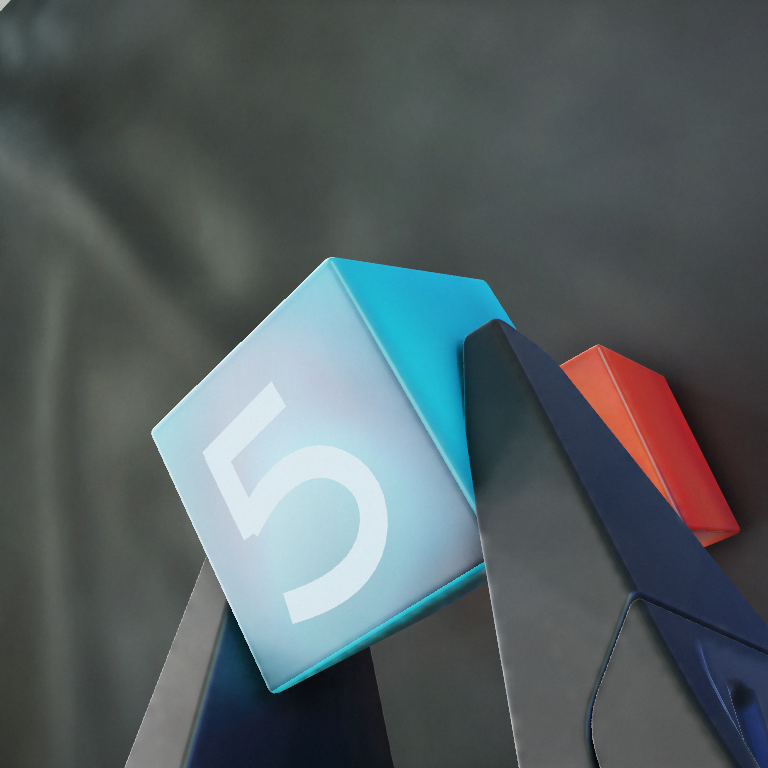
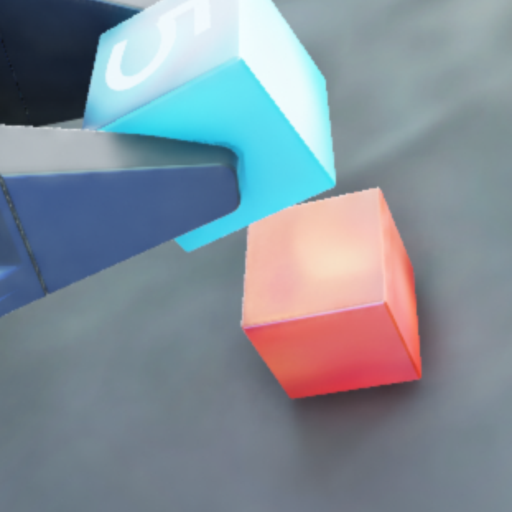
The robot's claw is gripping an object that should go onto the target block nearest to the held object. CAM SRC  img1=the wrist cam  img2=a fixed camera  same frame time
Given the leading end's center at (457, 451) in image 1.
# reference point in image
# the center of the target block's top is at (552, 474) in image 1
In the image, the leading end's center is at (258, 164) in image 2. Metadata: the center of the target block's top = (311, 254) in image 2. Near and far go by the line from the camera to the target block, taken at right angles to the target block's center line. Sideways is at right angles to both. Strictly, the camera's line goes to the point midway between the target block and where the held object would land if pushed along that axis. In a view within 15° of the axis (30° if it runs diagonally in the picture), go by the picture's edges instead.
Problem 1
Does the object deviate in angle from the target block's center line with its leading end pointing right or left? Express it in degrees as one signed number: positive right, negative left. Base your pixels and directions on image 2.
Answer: 9

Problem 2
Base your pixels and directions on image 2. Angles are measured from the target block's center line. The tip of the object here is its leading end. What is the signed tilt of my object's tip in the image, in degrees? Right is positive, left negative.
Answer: 9°

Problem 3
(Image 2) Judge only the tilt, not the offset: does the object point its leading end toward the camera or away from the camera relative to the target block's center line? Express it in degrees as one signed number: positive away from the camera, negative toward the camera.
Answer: -7

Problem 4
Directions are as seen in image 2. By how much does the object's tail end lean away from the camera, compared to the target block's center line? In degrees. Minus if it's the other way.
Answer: 7

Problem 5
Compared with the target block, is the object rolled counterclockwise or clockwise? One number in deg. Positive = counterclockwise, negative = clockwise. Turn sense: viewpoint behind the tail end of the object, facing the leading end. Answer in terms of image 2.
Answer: 5

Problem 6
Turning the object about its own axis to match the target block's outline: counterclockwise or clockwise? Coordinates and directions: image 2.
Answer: Clockwise

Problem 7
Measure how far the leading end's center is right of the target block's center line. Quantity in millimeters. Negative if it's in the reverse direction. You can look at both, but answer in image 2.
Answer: -0.8

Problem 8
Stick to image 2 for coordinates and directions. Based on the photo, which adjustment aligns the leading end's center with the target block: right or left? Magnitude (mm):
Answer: 0.8 mm right

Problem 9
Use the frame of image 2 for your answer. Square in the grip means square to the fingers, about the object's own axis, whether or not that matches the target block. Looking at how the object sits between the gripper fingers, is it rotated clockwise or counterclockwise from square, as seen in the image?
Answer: Counterclockwise

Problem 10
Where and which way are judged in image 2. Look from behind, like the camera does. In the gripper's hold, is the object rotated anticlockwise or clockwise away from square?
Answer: It's rotated anticlockwise by 8 degrees.

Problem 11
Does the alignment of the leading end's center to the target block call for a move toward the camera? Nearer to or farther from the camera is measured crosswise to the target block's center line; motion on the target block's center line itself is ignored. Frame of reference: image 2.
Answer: No

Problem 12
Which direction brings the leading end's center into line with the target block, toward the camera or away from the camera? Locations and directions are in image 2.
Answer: Away
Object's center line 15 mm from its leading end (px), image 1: (388, 465)
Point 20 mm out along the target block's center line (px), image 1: (486, 463)
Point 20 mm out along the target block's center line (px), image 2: (278, 192)
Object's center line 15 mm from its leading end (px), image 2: (212, 107)
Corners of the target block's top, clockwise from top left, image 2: (247, 213), (380, 184), (386, 302), (239, 328)
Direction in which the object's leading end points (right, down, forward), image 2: [0.51, 0.61, 0.61]
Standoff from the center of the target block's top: 30.0 mm
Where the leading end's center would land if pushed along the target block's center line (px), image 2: (311, 261)
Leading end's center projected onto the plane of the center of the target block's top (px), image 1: (562, 470)
